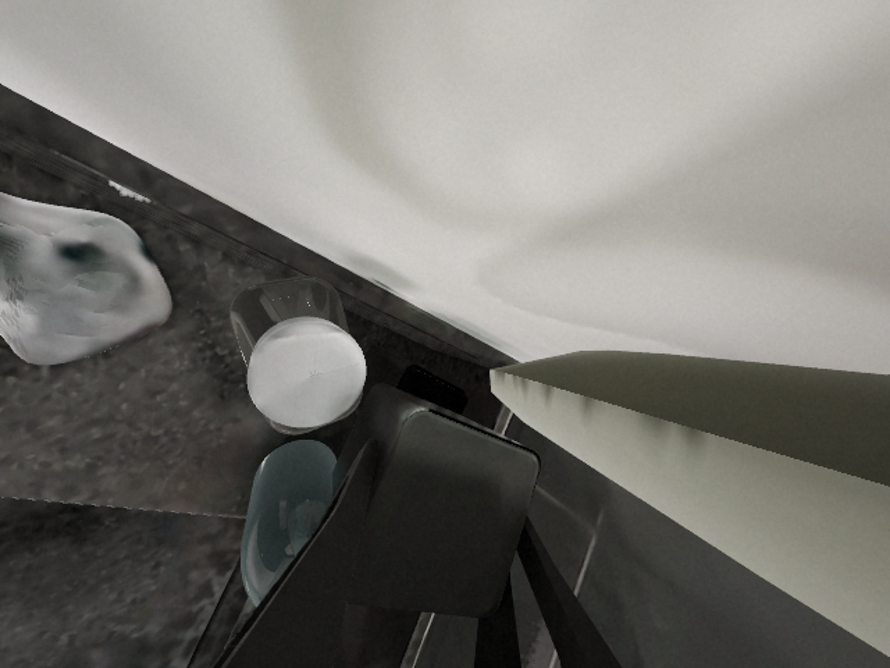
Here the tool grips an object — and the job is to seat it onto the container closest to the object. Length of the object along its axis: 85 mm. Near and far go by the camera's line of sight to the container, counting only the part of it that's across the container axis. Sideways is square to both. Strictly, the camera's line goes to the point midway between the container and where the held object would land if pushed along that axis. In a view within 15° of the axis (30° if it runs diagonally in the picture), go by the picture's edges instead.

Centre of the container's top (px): (427, 417)
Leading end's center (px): (400, 445)
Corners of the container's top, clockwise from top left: (416, 368), (469, 397), (437, 461), (377, 440)
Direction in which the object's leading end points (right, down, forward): [-0.40, 0.06, 0.92]
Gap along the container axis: 3.05 cm
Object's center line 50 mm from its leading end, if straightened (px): (435, 490)
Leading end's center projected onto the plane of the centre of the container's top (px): (386, 427)
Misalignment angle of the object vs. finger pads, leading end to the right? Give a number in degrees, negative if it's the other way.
-4
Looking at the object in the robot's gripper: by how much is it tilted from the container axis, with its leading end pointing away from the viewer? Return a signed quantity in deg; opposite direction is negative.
11
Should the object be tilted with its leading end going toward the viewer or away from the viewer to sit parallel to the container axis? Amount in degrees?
Toward, 11 degrees
